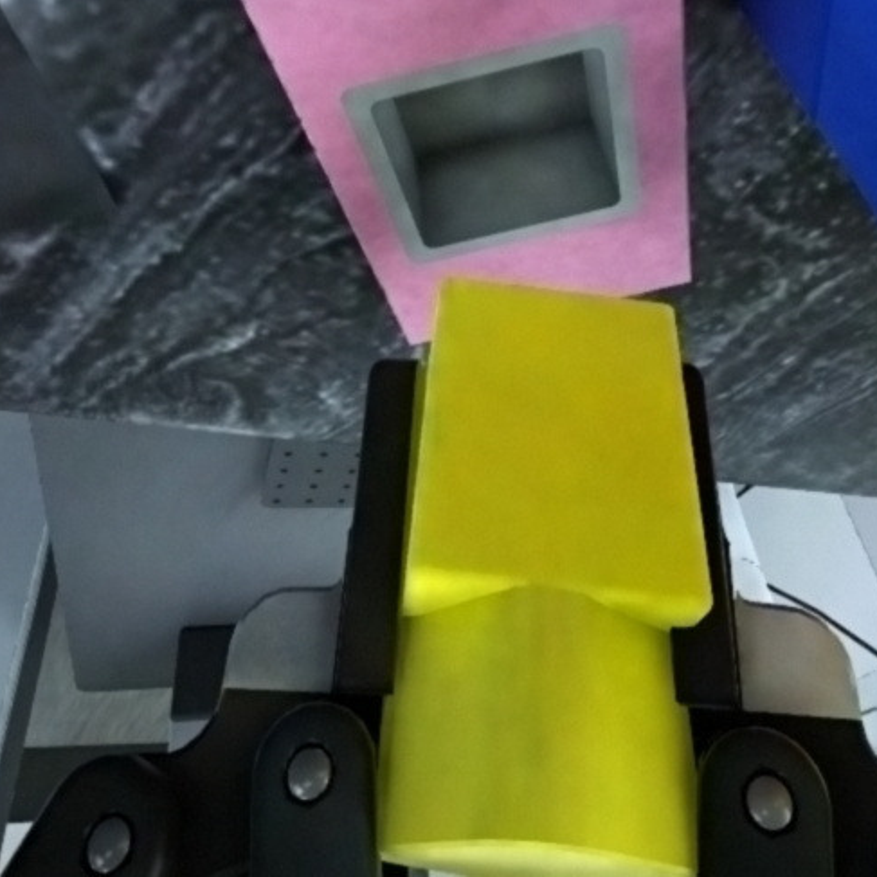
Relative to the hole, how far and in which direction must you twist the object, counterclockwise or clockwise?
Twist it 19° counterclockwise.
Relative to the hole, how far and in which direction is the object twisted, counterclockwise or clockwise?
It's twisted 19° clockwise.
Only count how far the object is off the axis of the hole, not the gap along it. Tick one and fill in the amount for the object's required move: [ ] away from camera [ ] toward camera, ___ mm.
Toward camera, 11.2 mm
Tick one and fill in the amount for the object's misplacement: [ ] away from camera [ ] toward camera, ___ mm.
Away from camera, 11.2 mm
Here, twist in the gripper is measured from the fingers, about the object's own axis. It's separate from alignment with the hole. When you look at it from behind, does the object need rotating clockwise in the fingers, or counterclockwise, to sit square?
counterclockwise
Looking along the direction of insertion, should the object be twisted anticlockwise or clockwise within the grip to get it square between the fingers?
anticlockwise
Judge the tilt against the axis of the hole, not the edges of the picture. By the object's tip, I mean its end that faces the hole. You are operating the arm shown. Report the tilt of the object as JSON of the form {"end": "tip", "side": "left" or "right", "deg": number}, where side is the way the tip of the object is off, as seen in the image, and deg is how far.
{"end": "tip", "side": "right", "deg": 11}
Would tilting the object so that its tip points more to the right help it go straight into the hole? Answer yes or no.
no
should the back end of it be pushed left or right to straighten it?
right
